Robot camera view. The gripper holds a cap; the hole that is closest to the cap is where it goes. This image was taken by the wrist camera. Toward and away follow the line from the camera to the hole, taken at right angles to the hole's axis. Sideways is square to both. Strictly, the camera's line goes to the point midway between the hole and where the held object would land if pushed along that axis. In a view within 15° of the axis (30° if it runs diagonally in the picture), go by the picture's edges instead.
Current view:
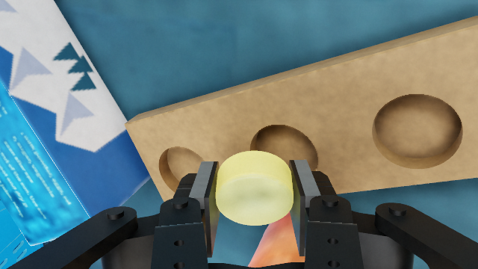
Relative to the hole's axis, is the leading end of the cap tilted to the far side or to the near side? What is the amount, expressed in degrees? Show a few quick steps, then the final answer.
Leading end at (254, 176)
10 mm back along its center line: (254, 195)
If it were straight, that would be at (245, 190)
The difference has a component of 0.8 px to the far side
At about 2.0 px/mm, that's 0.8 / 2.0 = 0.4 mm
Its tail end leans asin(0.4 / 10) = 2° that way, so its leading end points to the near side
So: Near side, 2 deg
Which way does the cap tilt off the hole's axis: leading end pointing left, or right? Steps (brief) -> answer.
Leading end at (254, 176)
10 mm back along its center line: (254, 195)
If it were straight, that would be at (245, 190)
The difference has a component of 10.6 px right
At about 2.66 px/mm, that's 10.6 / 2.66 = 4.0 mm
Its tail end leans asin(4.0 / 10) = 24° that way, so its leading end points left
So: Left
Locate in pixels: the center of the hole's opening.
(282, 156)
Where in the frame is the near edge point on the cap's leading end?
(270, 151)
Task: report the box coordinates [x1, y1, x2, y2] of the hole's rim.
[249, 124, 317, 186]
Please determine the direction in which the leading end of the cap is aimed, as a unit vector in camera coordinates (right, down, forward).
[0.03, -0.65, 0.76]
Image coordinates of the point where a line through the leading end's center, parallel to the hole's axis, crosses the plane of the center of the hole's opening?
(269, 153)
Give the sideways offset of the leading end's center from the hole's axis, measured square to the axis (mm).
5.9 mm
